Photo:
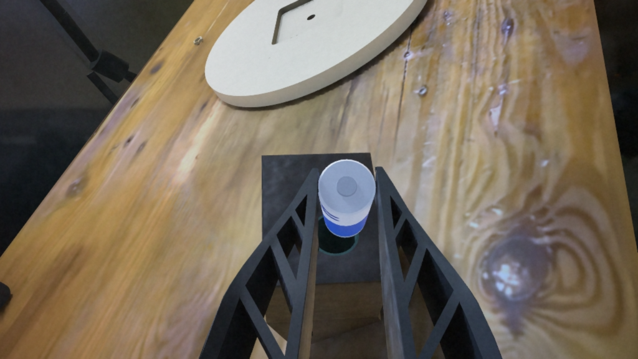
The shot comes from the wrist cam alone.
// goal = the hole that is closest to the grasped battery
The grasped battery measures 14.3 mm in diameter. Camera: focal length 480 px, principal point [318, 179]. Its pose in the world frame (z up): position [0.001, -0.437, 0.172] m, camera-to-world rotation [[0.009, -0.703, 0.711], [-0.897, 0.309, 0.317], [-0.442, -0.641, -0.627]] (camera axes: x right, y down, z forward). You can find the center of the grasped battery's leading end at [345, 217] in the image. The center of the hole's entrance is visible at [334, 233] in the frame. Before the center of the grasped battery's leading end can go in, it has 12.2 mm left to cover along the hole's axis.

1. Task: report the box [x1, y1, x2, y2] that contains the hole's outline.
[312, 215, 356, 253]
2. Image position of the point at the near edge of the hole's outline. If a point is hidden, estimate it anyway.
[331, 253]
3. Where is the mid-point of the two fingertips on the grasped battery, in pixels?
[347, 184]
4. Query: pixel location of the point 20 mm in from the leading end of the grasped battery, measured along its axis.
[345, 207]
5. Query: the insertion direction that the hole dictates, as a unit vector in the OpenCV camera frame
[-0.05, 0.58, 0.81]
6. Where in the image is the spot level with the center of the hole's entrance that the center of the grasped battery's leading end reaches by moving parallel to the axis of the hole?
[342, 234]
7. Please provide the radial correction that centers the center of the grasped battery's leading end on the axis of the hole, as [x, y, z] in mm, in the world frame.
[0.1, 2.4, 1.4]
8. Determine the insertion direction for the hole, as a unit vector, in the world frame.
[0.17, 0.48, -0.86]
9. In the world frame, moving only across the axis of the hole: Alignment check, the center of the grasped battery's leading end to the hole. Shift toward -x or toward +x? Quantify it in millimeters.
0.1 mm +x
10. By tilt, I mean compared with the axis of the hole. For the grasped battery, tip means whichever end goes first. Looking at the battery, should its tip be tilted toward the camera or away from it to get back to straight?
toward
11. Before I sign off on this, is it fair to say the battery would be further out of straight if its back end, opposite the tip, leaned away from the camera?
No
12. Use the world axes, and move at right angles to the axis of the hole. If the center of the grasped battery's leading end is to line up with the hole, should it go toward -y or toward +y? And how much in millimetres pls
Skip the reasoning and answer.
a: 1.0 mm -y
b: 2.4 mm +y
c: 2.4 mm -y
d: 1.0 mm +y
b
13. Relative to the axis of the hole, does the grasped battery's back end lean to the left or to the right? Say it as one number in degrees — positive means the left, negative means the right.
1
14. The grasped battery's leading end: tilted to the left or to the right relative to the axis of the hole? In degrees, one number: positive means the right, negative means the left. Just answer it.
1
